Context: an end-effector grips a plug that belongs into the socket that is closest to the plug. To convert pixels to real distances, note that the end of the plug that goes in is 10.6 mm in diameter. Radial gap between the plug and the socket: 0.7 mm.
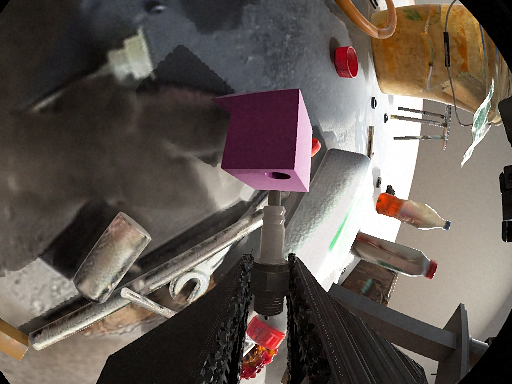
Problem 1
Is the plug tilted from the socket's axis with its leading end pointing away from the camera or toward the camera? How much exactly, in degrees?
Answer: toward, 5°

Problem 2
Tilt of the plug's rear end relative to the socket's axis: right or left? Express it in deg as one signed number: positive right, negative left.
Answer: 4

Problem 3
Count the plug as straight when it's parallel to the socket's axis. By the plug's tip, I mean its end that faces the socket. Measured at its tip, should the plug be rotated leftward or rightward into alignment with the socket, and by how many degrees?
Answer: Rightward, 4°

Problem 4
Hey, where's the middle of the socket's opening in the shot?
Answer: (278, 175)

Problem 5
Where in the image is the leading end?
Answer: (274, 190)

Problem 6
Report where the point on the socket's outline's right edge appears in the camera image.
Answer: (291, 177)

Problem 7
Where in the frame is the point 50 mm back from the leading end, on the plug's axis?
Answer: (269, 297)

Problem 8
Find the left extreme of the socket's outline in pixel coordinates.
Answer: (265, 174)

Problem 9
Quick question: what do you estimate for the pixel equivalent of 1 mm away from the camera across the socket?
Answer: 0.6

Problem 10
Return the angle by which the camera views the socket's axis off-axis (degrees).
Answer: 74°

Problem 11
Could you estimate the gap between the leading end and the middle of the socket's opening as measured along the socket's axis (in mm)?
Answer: 7 mm

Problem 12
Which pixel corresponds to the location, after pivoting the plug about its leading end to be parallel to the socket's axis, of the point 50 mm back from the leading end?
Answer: (260, 300)

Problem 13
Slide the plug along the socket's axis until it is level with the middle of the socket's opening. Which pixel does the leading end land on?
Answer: (276, 174)
